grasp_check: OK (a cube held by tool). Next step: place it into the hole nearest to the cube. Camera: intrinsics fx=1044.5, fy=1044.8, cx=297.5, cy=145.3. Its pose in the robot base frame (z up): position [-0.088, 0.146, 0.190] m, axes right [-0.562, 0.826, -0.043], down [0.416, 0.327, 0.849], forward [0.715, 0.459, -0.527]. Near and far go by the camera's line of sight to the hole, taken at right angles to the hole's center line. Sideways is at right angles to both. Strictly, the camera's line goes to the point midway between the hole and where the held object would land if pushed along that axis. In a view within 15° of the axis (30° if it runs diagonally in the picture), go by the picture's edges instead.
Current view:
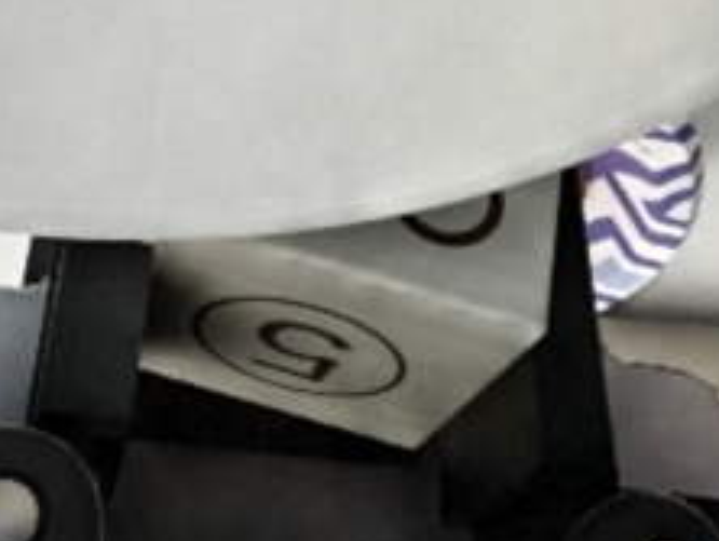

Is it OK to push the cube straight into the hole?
Not yet. Turn the cube 10° counterclockwise, as seen from its rear end. Then push it straight in.
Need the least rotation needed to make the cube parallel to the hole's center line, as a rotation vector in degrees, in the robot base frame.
[0, 0, 0]
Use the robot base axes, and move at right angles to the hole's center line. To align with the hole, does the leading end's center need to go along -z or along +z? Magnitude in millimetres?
0 mm
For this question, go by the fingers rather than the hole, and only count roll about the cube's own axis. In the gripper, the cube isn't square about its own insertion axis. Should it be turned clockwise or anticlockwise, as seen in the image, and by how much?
anticlockwise, 10°
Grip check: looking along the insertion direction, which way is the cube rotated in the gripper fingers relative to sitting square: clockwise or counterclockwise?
Clockwise
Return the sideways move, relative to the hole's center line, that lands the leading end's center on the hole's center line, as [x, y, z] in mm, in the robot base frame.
[-0.1, 0.3, 0.3]
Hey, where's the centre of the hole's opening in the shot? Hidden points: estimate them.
(280, 309)
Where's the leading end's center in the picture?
(298, 266)
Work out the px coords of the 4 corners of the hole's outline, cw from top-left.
(153, 165), (416, 203), (421, 469), (116, 438)
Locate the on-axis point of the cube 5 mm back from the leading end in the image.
(309, 245)
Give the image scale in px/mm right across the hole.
9.1
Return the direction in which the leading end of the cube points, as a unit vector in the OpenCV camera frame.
[-0.21, 0.51, 0.83]
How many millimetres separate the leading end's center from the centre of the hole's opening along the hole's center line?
11 mm
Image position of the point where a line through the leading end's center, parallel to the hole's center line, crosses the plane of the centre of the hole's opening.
(278, 307)
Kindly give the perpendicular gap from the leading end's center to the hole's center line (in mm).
0 mm
